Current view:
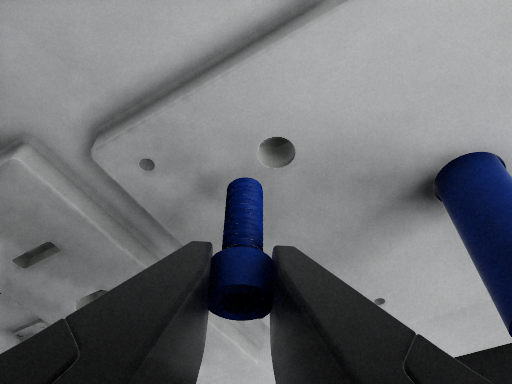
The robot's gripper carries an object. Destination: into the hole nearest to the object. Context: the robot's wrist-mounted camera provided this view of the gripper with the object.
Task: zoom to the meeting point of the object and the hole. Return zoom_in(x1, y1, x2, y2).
zoom_in(130, 90, 350, 310)
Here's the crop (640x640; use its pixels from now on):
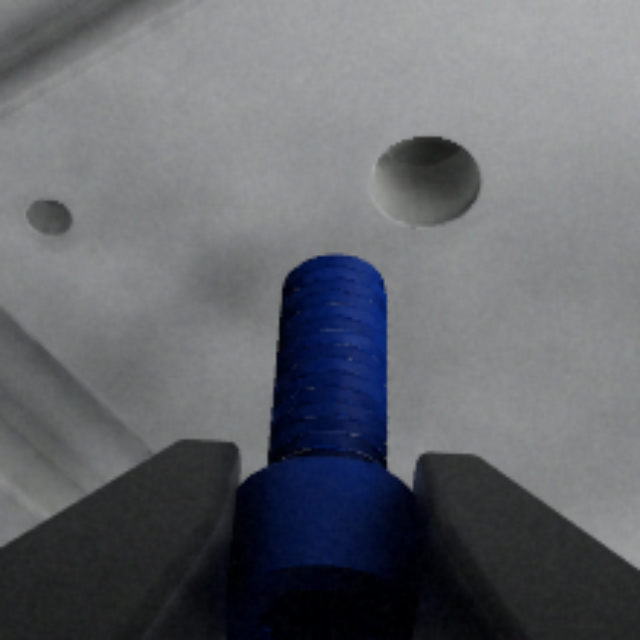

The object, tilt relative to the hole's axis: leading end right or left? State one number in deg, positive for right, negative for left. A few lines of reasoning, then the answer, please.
Leading end at (334, 292)
20 mm back along its center line: (325, 509)
If it were straight, that would be at (327, 493)
The difference has a component of 2.9 px left
At about 15.56 px/mm, that's 2.9 / 15.56 = 0.2 mm
Its tail end leans asin(0.2 / 20) = 1° that way, so its leading end points right
Final answer: +1

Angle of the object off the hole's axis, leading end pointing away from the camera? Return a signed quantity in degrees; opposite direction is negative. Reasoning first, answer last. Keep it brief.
If it were straight, the object would be seen about 40° from end-on
It's seen about 45° from end-on
Its tail end leans 45 - 40 = 5° away from the camera, so its leading end points toward the camera
Final answer: -5

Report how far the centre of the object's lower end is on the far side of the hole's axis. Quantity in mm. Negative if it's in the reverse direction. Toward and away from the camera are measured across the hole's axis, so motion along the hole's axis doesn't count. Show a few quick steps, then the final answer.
Leading end at (334, 292), hole at (425, 184)
Gap along the axis ≈ 11.4 mm
Pushed straight in, it lands at (337, 204)
Its miss has a component of 19.3 px away from the camera
Scale that way ≈ 9.88 px/mm
Offset = 19.3 / 9.88 = 2.0 mm
Final answer: +2.0

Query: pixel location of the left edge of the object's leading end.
(281, 292)

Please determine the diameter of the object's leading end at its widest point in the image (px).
105 px

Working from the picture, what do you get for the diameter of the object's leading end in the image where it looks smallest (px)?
74 px

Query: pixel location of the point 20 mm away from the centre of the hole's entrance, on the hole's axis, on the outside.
(434, 348)

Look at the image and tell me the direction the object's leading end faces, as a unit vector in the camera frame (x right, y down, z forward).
[0.01, -0.71, 0.71]

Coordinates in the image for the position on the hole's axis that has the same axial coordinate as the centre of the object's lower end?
(430, 271)
